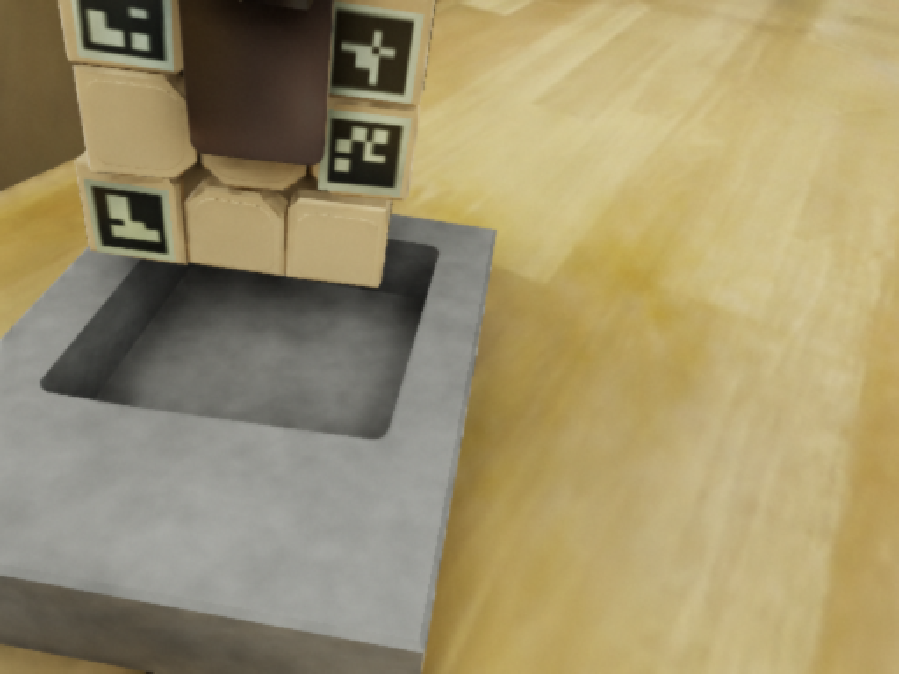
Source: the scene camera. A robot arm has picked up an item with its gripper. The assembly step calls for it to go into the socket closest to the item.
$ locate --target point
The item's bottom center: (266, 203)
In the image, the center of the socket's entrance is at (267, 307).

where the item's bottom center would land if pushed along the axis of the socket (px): (268, 221)
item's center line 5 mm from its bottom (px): (266, 183)

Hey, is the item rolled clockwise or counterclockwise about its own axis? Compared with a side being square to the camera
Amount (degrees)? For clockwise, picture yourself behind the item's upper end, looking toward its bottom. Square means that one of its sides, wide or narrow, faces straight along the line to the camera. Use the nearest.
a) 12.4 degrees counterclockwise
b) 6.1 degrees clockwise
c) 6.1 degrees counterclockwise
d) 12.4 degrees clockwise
d

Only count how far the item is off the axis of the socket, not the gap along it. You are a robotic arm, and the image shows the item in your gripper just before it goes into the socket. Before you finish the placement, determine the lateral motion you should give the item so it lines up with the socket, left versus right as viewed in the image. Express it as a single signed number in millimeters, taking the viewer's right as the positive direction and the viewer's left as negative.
-1.8 mm
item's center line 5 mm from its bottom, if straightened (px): (265, 183)

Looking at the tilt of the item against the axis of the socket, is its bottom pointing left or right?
left
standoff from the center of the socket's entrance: 4.6 mm

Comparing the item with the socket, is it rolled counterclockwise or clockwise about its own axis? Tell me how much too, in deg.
counterclockwise, 6.6 degrees

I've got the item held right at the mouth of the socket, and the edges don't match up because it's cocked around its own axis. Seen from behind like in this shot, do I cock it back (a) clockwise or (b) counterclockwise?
a
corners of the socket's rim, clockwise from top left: (184, 206), (440, 246), (385, 449), (32, 389)

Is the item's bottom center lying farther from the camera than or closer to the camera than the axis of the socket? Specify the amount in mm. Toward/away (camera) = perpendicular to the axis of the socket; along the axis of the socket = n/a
farther, 31.4 mm
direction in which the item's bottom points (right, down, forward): [-0.16, 0.75, 0.64]
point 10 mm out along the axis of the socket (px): (263, 266)
